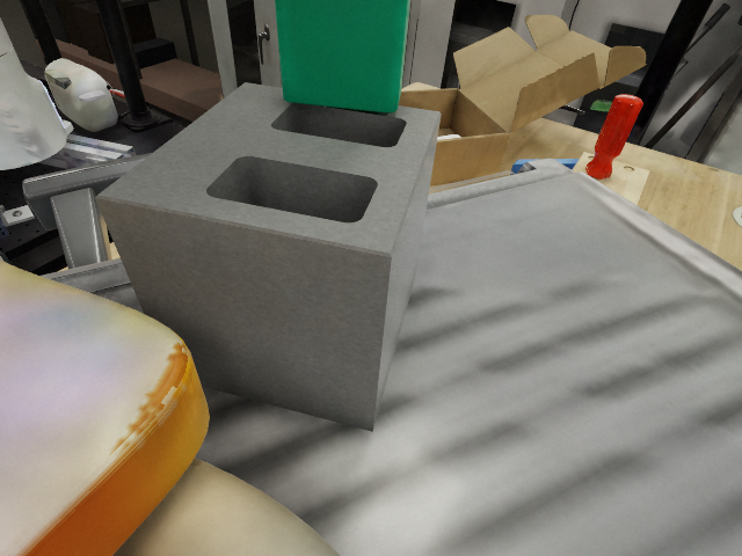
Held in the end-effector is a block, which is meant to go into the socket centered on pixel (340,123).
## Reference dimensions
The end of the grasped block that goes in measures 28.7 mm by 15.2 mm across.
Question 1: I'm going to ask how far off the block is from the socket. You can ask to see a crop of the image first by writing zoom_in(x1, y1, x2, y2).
zoom_in(200, 0, 440, 240)
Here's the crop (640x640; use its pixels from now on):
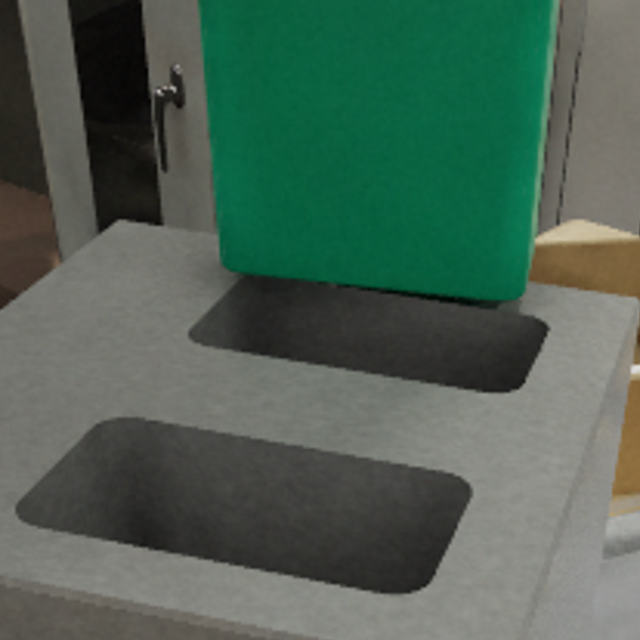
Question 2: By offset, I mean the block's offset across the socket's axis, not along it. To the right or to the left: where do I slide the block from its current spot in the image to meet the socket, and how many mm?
To the left, 0.8 mm
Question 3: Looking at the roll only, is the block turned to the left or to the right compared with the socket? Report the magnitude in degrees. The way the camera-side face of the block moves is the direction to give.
right, 7°
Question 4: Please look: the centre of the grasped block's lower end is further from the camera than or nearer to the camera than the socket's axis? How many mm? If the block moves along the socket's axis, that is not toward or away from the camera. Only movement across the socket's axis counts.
further, 14.7 mm
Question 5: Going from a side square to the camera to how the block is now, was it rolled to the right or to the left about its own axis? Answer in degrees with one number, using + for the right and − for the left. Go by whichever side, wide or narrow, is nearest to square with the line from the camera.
-10
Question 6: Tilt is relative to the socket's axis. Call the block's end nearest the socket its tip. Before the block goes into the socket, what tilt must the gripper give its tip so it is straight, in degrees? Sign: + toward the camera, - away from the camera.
+2°
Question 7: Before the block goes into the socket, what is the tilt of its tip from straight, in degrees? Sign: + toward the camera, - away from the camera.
-2°
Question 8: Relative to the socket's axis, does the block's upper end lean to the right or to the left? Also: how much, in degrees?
0°
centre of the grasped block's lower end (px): (381, 255)
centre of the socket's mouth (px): (372, 330)
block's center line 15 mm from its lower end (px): (383, 85)
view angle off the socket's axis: 66°
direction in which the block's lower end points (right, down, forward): [-0.05, 0.71, 0.71]
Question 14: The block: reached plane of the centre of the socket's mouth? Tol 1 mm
yes
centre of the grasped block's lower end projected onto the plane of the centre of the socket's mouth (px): (381, 264)
